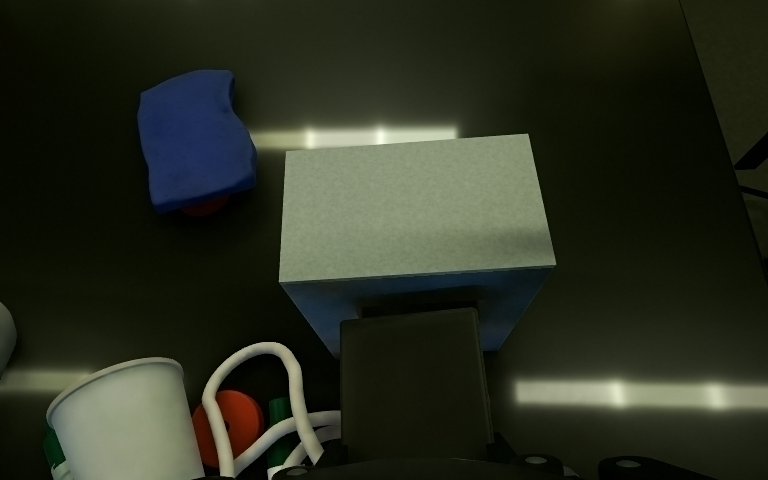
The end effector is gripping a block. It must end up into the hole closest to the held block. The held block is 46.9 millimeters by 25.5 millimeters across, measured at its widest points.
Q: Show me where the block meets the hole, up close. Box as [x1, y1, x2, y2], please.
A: [280, 180, 580, 480]
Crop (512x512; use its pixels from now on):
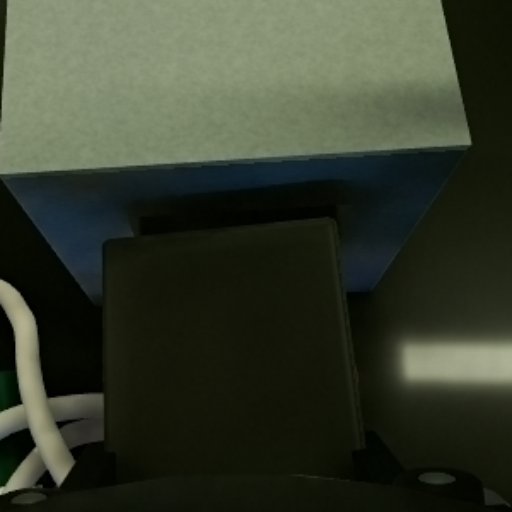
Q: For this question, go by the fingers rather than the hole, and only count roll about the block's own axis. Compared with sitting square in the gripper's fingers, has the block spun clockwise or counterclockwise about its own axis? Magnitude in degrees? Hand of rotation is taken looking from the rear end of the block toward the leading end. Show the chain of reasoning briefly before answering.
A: Across its leading end, its midline runs from (116, 251) to (336, 230)
Square in the fingers, that would run from (113, 248) to (336, 234)
So it's rolled about 7° counterclockwise
So: 7 degrees counterclockwise
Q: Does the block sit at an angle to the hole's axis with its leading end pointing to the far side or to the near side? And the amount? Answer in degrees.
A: 2 degrees to the near side
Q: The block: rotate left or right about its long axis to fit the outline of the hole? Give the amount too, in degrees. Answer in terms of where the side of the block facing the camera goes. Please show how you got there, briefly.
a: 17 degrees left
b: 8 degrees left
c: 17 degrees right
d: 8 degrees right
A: Across its leading end, its midline runs from (116, 251) to (336, 230)
Matched to the hole, that would run from (113, 248) to (336, 234)
So it's rolled about 8° left
So: d
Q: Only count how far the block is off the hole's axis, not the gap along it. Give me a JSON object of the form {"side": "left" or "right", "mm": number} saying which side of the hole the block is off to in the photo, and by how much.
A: {"side": "left", "mm": 3.7}
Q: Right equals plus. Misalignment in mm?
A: -3.7 mm
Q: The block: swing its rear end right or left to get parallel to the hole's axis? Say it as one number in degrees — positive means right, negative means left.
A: 0
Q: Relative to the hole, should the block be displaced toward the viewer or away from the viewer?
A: Away from the viewer
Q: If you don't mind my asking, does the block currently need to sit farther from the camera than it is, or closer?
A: farther
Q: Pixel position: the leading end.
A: (224, 241)
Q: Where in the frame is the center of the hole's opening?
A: (240, 229)
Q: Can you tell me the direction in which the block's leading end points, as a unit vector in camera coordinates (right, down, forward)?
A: [-0.05, -0.91, 0.40]
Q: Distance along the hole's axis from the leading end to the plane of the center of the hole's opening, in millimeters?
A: 7.9 mm
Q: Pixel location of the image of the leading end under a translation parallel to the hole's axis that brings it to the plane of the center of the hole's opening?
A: (221, 205)
